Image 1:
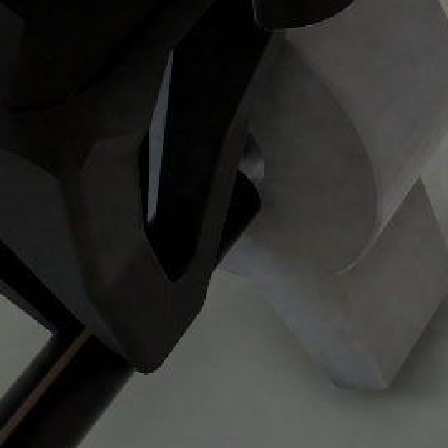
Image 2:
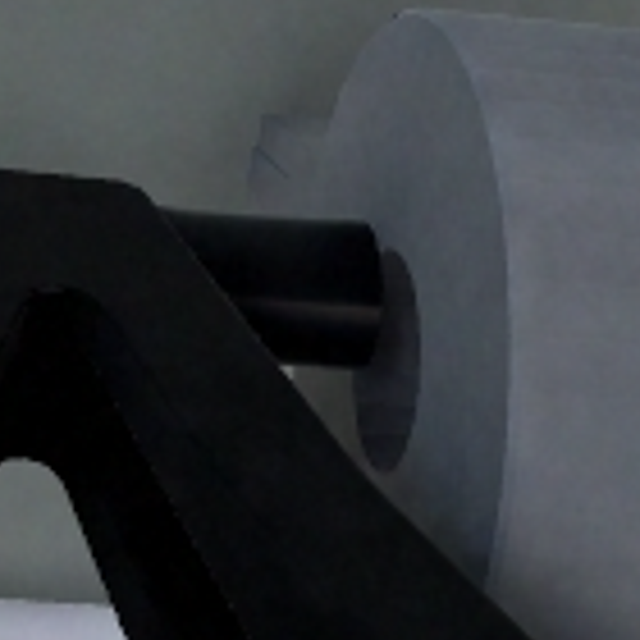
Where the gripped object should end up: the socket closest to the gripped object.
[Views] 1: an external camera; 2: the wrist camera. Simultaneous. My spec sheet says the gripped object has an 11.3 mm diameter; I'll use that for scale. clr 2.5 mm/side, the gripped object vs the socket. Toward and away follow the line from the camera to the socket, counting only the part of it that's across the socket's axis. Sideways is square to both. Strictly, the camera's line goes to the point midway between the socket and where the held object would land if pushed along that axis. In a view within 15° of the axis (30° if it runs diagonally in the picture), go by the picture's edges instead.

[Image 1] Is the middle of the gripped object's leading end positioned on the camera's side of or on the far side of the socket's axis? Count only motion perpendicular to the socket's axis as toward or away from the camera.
Far side
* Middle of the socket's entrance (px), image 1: (213, 147)
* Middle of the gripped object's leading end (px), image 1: (225, 190)
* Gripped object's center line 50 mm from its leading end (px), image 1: (24, 441)
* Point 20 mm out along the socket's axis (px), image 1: (136, 239)
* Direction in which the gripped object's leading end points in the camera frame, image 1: [0.44, -0.66, 0.61]
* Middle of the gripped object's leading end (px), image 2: (359, 294)
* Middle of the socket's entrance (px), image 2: (385, 360)
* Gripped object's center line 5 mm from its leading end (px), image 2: (296, 290)
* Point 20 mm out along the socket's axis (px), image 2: (118, 338)
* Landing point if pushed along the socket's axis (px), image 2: (363, 295)
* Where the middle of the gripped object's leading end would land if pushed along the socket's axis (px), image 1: (226, 189)
